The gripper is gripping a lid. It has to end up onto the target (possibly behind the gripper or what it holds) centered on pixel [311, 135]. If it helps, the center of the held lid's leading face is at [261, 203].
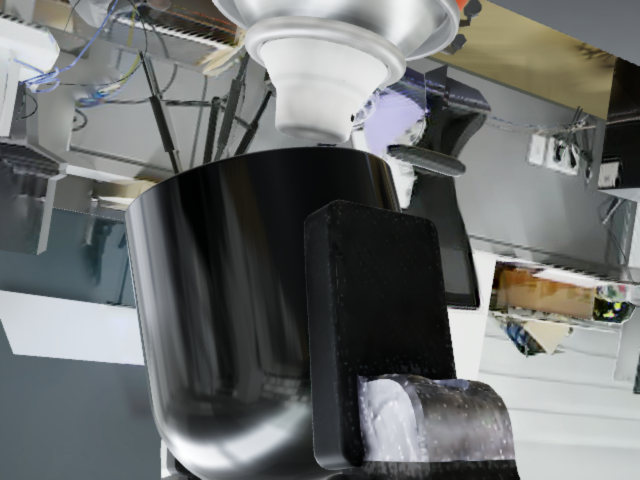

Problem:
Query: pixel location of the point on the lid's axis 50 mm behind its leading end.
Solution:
[312, 464]
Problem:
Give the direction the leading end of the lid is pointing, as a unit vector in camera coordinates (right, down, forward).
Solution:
[-0.21, -0.95, 0.24]
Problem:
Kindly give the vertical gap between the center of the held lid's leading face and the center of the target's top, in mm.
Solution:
15 mm
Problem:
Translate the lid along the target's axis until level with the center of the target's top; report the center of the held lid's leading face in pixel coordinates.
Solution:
[274, 129]
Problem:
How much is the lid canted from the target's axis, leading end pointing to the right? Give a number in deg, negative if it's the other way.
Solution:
-20.4
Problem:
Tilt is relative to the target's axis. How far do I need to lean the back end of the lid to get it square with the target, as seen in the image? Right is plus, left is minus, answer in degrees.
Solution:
-20.4°
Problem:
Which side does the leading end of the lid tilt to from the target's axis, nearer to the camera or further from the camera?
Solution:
further
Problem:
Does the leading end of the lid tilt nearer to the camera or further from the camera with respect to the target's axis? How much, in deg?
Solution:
further, 14.2°
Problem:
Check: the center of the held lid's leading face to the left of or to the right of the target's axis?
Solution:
left
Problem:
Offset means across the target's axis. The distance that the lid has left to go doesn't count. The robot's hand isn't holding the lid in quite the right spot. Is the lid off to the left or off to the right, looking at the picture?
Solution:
It's off to the left.
